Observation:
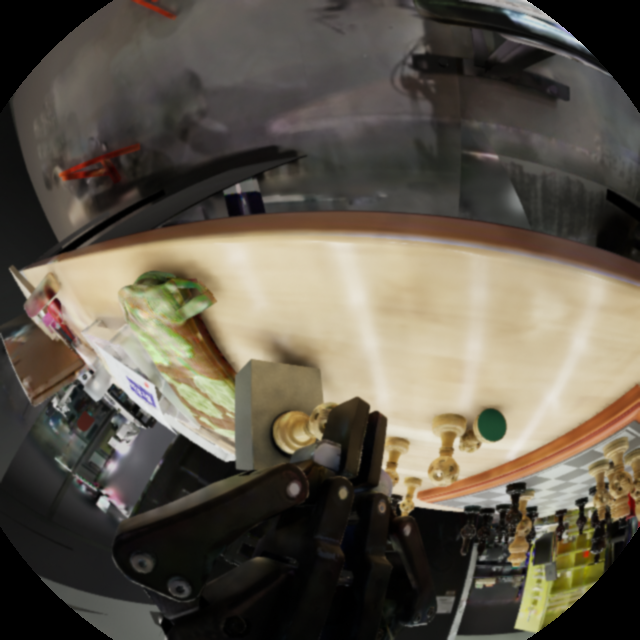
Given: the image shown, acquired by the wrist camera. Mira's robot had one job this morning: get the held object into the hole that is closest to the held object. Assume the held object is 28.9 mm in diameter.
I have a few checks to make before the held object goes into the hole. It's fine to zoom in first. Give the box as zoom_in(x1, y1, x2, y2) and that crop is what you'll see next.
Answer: zoom_in(230, 360, 340, 470)
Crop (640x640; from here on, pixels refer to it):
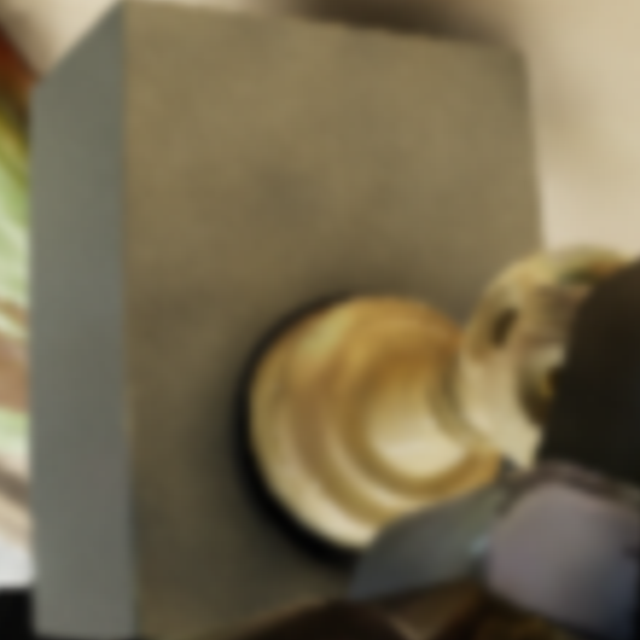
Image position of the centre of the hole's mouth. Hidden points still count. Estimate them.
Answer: (371, 439)
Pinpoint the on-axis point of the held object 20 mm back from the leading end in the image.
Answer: (457, 401)
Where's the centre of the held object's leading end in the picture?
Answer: (365, 425)
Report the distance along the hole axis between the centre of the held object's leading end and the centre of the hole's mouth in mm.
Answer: 2.5 mm
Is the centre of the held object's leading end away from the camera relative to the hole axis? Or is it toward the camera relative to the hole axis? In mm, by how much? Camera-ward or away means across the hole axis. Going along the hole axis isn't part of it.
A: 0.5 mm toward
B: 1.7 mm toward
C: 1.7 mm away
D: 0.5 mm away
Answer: B
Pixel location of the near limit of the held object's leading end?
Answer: (253, 450)
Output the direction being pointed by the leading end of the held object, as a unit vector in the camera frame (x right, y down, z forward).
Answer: [-0.56, 0.47, 0.68]
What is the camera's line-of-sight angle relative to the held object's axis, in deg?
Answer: 29.5
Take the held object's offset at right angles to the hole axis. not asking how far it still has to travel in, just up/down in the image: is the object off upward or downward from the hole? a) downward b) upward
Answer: b
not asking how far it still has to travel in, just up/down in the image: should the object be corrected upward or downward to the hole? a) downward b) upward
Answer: a
